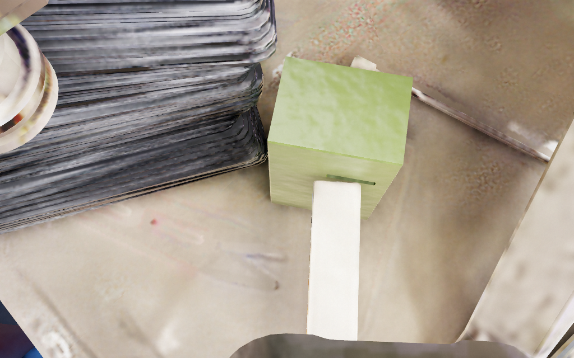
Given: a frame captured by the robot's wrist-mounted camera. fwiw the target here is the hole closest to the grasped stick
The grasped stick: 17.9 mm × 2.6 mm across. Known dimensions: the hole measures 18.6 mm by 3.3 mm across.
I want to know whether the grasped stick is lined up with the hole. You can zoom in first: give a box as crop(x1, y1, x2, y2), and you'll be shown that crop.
crop(210, 108, 460, 358)
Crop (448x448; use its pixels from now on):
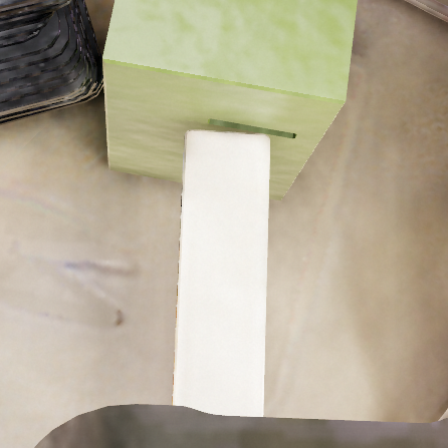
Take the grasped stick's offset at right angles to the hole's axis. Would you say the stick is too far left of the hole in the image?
Yes
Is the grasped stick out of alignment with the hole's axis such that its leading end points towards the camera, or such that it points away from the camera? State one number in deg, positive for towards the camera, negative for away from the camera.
8.3
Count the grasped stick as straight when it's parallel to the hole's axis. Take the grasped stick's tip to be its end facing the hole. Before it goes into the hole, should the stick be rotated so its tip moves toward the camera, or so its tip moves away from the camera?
It should be rotated so its tip moves away from the camera.
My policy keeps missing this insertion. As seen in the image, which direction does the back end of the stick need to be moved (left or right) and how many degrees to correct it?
Left, 6.9 degrees
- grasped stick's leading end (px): (227, 132)
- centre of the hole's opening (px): (251, 128)
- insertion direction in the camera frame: [0.18, -0.93, 0.33]
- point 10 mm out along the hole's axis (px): (245, 173)
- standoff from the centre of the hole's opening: 1.7 mm
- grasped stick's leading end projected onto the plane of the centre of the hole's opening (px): (228, 124)
